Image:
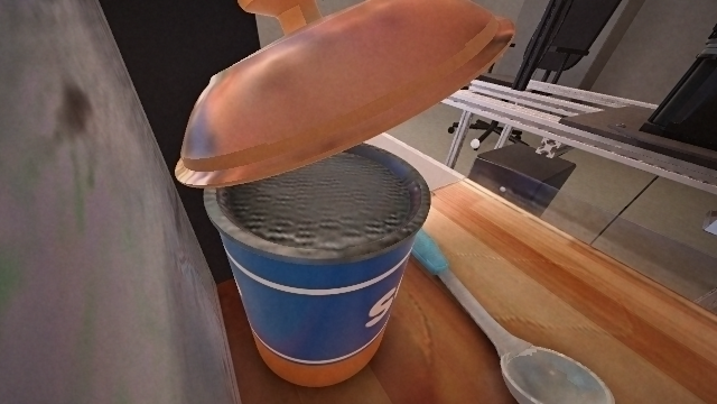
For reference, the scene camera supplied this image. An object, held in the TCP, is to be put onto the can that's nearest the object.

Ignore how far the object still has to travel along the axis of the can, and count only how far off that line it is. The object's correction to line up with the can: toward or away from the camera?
Toward
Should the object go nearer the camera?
Yes
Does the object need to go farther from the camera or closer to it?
Closer to the camera, by 4.2 mm.
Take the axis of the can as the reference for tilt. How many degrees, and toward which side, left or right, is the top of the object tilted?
26 degrees, left
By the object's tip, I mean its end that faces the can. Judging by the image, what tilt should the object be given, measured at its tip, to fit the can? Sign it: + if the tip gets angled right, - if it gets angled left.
-26°
